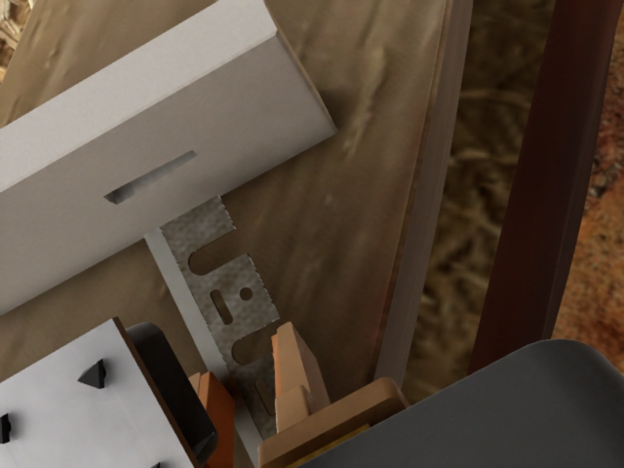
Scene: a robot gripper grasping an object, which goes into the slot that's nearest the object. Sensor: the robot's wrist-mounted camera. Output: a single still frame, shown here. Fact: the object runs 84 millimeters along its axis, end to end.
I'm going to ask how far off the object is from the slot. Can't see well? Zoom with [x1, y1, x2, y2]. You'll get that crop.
[0, 98, 370, 468]
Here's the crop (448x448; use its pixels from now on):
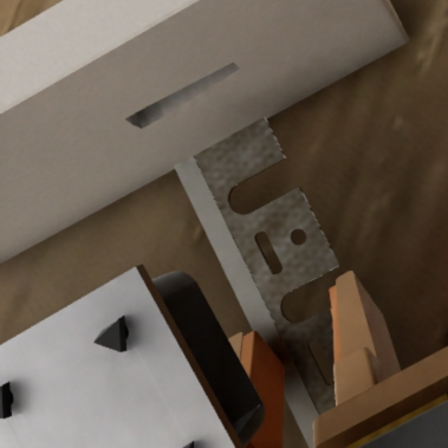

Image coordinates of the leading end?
[219, 142]

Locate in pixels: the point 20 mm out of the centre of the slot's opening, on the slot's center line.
[211, 167]

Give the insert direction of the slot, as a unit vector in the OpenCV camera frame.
[-0.39, -0.85, 0.35]

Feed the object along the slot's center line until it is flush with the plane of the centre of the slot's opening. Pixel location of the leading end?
[200, 93]

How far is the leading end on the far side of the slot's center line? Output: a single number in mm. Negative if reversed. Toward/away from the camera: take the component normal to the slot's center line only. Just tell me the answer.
1.5

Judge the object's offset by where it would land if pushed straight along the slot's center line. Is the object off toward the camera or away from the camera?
away from the camera

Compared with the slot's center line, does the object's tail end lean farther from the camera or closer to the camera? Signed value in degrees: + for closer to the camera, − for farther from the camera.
-13

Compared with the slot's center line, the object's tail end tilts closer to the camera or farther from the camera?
farther

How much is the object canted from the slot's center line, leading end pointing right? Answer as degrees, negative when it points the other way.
-5

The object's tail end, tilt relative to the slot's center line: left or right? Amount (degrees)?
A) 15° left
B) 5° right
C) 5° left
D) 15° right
B

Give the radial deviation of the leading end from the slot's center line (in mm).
4.0
